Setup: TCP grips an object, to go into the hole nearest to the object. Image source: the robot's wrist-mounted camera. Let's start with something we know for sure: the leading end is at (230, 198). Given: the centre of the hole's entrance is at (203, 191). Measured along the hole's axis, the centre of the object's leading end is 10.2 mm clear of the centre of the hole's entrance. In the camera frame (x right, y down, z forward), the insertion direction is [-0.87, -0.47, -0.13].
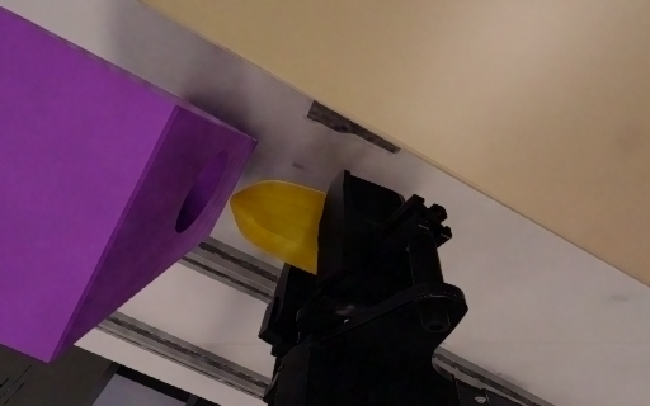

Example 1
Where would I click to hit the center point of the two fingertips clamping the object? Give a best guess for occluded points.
(340, 217)

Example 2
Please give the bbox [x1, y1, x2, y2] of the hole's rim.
[175, 150, 227, 233]

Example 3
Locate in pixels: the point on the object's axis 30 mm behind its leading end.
(304, 226)

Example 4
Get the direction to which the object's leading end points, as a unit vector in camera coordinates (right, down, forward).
[-0.88, -0.36, -0.32]

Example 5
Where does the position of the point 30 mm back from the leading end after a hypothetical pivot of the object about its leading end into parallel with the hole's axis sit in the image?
(302, 236)

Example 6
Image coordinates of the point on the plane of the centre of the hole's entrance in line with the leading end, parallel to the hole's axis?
(204, 185)

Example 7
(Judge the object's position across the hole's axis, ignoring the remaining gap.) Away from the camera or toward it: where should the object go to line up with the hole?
Away from it

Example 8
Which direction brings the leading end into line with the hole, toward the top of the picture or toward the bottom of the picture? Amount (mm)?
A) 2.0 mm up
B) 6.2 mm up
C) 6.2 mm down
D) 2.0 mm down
D

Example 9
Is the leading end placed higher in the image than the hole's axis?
Yes

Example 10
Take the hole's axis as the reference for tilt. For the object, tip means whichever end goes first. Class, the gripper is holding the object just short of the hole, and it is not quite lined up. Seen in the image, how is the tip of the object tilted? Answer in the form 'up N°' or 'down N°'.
down 7°

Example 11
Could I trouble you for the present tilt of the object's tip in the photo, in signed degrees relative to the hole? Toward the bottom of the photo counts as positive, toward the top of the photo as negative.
+7°

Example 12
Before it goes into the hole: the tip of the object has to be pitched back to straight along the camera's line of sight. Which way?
Away from the lens
